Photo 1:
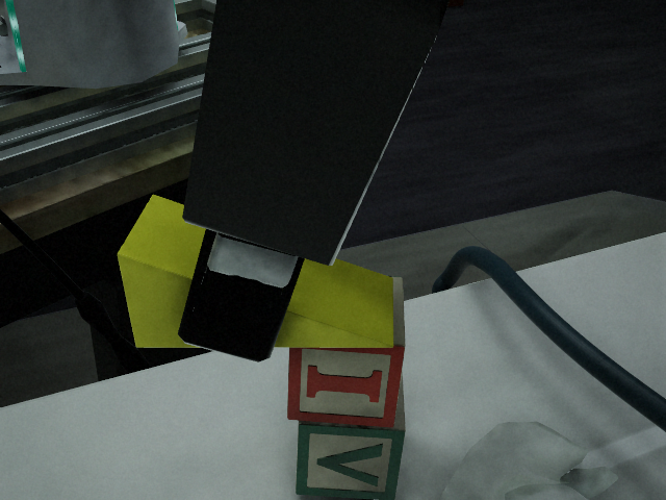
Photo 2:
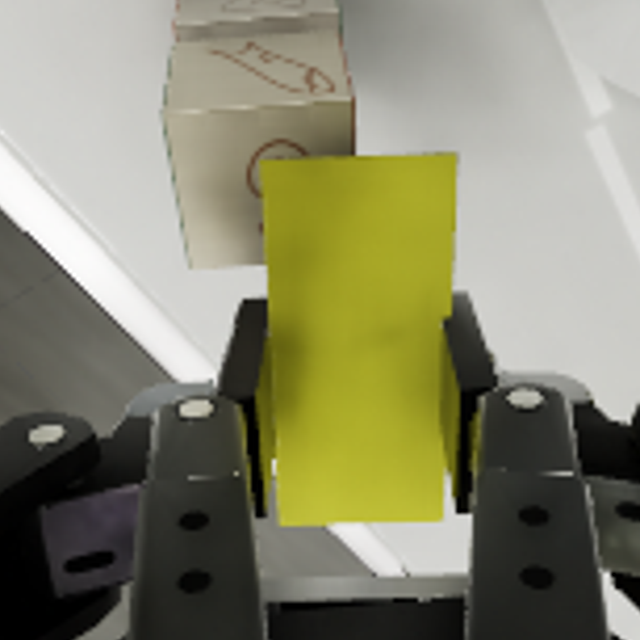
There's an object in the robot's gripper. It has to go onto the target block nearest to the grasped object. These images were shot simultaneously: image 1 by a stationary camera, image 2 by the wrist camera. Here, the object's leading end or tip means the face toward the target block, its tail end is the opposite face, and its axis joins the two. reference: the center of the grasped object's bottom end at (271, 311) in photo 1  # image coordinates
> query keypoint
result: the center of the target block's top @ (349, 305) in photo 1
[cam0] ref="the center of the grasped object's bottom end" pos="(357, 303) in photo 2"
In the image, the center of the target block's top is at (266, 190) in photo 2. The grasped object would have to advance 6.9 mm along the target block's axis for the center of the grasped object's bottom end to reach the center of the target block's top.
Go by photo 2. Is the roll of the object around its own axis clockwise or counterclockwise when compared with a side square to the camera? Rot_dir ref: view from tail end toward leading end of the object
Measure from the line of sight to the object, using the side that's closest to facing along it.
Clockwise
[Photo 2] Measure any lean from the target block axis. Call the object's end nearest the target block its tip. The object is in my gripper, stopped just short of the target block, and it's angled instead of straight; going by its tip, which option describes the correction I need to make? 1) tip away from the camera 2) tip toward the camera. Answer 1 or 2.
1
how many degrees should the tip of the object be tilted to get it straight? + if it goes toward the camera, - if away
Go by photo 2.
-6°
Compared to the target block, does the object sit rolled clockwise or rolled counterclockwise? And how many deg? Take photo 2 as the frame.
1° clockwise
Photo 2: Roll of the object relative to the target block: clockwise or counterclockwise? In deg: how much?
1° clockwise
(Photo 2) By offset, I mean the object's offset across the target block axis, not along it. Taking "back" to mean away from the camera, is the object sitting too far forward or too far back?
too far back
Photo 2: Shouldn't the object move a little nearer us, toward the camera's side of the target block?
Yes
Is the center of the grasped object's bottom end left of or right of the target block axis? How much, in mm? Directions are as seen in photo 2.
13.3 mm right
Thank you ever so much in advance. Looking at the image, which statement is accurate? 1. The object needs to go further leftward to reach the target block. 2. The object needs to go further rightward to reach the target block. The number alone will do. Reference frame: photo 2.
1
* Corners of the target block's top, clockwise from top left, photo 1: (299, 267), (403, 275), (406, 347), (288, 338)
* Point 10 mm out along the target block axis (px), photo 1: (352, 274)
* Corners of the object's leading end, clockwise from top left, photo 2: (259, 157), (458, 151), (431, 412), (283, 416)
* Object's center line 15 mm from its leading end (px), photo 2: (361, 366)
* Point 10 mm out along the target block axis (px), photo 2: (268, 222)
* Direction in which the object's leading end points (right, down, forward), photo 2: [-0.01, -0.74, 0.68]
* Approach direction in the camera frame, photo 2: [-0.07, -0.65, 0.76]
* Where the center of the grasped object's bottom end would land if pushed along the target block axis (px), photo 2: (354, 280)
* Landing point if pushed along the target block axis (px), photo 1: (271, 333)
